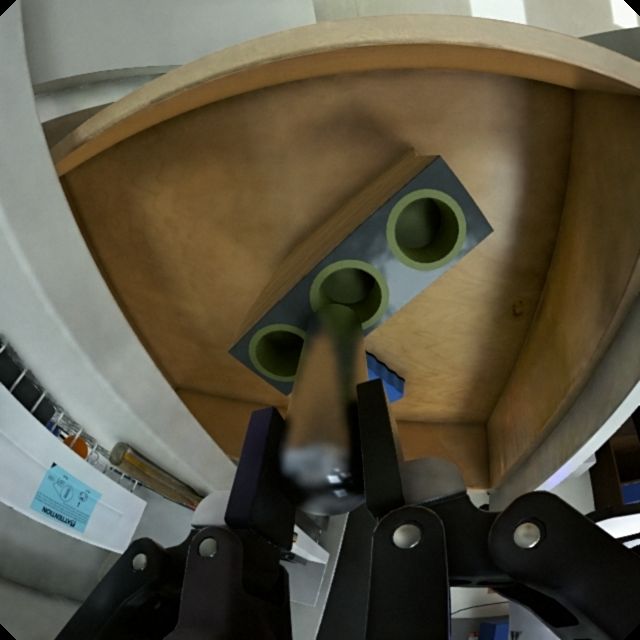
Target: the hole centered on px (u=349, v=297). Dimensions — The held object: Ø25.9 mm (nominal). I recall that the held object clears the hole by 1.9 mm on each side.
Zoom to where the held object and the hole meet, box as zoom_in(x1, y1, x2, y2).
zoom_in(180, 170, 530, 520)
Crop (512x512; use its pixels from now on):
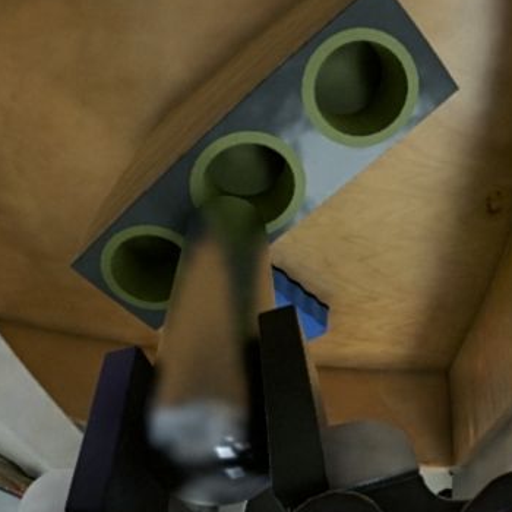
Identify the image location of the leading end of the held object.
(226, 230)
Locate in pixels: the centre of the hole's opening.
(248, 187)
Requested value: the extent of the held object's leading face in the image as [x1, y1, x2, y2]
[188, 194, 265, 264]
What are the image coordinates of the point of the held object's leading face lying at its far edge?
(229, 264)
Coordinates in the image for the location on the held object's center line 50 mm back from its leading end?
(221, 326)
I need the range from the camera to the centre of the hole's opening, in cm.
14.0 cm
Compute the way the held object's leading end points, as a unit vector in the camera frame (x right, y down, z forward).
[0.07, -0.42, 0.91]
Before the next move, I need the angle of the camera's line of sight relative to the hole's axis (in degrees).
25°
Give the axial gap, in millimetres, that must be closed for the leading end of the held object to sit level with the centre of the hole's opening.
1.5 mm
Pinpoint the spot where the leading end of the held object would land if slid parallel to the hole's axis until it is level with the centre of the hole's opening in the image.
(226, 228)
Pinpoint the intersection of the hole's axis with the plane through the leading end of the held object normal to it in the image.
(248, 189)
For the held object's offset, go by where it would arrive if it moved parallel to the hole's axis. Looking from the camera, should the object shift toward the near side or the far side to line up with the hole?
Near side
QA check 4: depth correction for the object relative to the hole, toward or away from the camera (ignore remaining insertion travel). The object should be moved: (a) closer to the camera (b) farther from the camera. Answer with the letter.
a
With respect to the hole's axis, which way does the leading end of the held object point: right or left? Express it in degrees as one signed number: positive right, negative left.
1
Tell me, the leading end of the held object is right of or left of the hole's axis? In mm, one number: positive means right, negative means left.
-7.7
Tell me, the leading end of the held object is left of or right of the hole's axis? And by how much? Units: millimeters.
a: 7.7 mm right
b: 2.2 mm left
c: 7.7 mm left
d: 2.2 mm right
c
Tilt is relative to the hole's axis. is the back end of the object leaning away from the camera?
no
